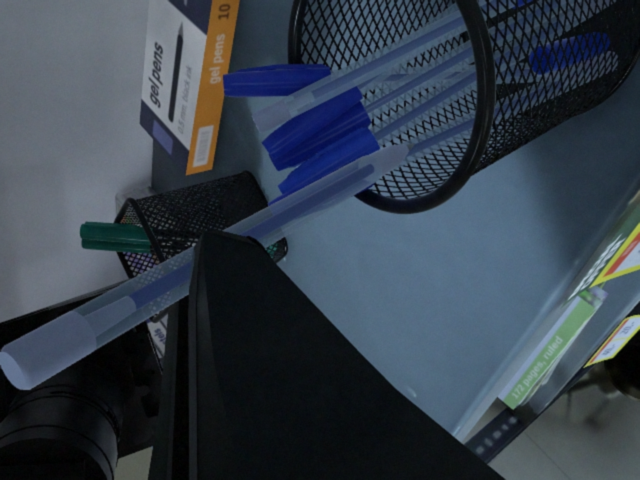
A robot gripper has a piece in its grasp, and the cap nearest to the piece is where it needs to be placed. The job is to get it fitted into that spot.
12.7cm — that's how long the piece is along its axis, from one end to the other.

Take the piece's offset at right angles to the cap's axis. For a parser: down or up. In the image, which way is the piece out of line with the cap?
down
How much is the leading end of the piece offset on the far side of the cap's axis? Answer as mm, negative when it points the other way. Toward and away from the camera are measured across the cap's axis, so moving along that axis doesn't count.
4.2
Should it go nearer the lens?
Yes
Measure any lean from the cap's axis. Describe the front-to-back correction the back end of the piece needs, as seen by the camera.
Leaning away from the camera
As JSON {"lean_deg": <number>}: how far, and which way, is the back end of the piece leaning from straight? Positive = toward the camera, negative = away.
{"lean_deg": 15}
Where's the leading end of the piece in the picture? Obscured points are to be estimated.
(413, 144)
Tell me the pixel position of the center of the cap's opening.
(540, 60)
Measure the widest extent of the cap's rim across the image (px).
23
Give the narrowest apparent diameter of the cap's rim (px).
20
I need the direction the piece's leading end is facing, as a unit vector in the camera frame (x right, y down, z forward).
[0.57, -0.37, 0.73]
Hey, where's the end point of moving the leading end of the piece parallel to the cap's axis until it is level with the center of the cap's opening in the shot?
(539, 99)
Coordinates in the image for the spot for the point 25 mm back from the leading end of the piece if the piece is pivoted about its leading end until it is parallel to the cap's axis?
(350, 166)
